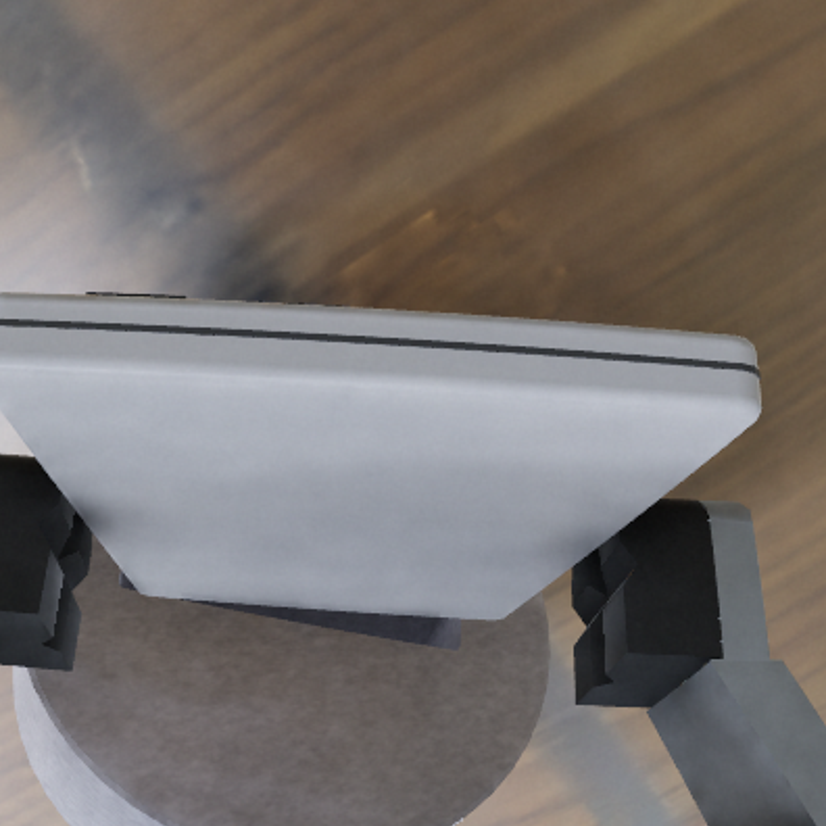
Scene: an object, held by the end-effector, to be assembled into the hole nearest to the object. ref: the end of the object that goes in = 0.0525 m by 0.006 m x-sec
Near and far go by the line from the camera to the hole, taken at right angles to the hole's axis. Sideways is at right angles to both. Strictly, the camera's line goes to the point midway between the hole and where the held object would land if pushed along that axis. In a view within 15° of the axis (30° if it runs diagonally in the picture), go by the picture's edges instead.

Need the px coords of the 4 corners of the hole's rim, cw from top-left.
(129, 529), (460, 594), (460, 651), (116, 586)

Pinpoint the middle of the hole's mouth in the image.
(296, 591)

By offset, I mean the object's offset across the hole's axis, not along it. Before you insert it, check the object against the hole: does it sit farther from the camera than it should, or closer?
Closer

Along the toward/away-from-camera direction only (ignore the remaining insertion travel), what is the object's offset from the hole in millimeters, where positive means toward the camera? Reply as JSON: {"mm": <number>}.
{"mm": 12}

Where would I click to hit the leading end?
(319, 591)

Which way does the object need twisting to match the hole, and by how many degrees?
Clockwise, 3.1°

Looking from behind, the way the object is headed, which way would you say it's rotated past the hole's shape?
Counterclockwise.

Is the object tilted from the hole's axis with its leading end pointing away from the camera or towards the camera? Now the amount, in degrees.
22.1 degrees away

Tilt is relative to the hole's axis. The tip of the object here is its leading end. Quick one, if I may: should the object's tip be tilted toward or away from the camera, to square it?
Toward

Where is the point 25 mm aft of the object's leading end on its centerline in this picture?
(331, 548)

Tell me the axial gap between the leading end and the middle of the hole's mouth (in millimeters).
22

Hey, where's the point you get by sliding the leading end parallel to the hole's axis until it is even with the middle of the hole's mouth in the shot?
(284, 659)

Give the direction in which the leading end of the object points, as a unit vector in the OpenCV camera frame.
[0.00, 0.34, 0.94]
